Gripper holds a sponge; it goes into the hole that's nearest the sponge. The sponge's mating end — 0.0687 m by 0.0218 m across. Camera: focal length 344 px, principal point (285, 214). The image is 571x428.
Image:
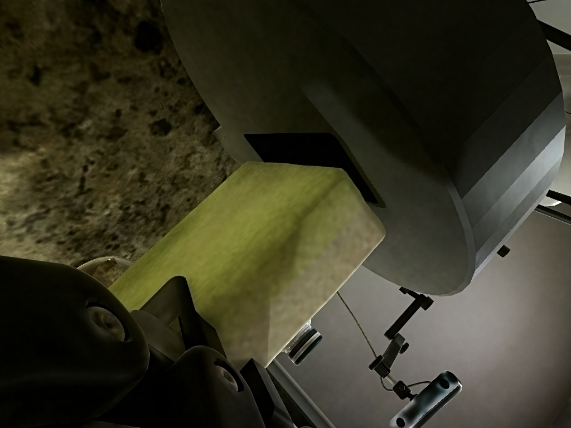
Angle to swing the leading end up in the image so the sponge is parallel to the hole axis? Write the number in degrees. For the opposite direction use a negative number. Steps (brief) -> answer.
Leading end at (303, 185)
30 mm back along its center line: (234, 252)
If it were straight, that would be at (233, 252)
The difference has a component of 1.1 px down in the image
At about 3.31 px/mm, that's 1.1 / 3.31 = 0.3 mm
Its back end leans asin(0.3 / 30) = 1° that way, so its leading end points up in the image
Answer: -1

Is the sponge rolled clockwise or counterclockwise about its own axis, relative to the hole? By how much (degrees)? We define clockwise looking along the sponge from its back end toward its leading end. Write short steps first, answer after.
Across its leading end, its midline runs from (283, 159) to (321, 209)
Matched to the hole, that would run from (284, 160) to (321, 209)
So it's rolled about 1° counterclockwise
Answer: Counterclockwise, 1°

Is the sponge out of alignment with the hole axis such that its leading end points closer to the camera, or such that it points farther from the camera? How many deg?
Farther, 2°

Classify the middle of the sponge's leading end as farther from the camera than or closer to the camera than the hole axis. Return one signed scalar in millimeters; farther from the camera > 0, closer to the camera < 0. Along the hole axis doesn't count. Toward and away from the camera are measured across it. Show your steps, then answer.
Leading end at (303, 185), hole at (294, 160)
Gap along the axis ≈ 4.2 mm
Pushed straight in, it lands at (312, 177)
Its miss has a component of 2.1 px closer to the camera
Scale that way ≈ 0.91 px/mm
Offset = 2.1 / 0.91 = 2.3 mm
Answer: -2.3

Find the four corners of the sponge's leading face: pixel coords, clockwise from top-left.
(248, 157), (346, 163), (391, 231), (280, 197)

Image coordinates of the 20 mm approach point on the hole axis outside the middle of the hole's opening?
(249, 202)

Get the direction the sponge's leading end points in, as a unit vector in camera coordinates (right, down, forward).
[0.70, -0.69, 0.20]

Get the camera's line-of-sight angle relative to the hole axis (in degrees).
73°

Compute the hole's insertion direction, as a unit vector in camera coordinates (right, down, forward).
[0.71, -0.68, 0.17]

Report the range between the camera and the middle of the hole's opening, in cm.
11.3 cm

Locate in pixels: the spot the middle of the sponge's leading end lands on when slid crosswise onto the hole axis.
(285, 169)
